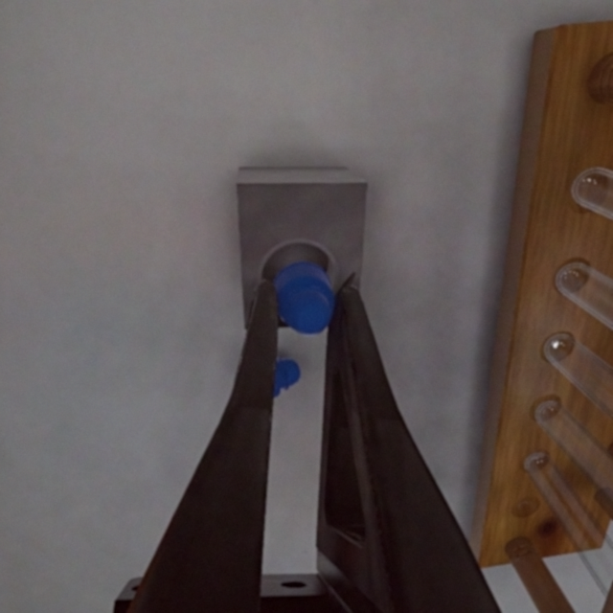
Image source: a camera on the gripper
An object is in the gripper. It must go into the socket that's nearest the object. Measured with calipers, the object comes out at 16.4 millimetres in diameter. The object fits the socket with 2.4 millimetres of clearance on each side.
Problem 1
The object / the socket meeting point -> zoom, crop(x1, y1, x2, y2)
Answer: crop(250, 190, 390, 330)
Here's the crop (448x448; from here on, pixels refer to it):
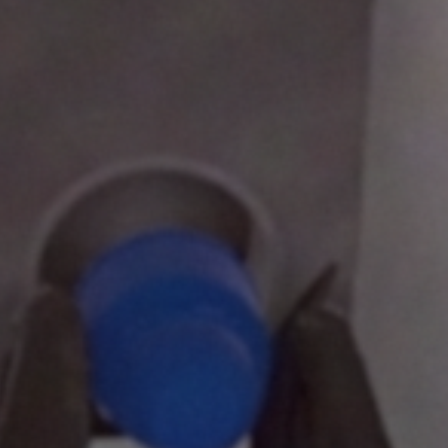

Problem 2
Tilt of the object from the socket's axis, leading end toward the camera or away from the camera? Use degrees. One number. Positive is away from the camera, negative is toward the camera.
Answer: +1

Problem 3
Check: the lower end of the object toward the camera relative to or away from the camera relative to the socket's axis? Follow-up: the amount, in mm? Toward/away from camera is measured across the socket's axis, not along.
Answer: Away, 1.9 mm

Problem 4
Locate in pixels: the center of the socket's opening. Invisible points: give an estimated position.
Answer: (155, 282)

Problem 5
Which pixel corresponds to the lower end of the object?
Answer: (165, 318)

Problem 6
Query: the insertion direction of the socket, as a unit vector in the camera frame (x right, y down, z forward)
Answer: [-0.12, -0.43, 0.90]

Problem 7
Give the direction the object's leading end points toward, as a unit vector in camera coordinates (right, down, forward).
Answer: [-0.12, -0.41, 0.90]

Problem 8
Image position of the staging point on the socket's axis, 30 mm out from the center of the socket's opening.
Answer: (197, 439)

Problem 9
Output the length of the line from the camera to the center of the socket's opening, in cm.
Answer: 12.6 cm

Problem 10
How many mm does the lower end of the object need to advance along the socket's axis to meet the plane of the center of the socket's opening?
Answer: 4.1 mm

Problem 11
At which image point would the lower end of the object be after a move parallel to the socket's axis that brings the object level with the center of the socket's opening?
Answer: (160, 300)
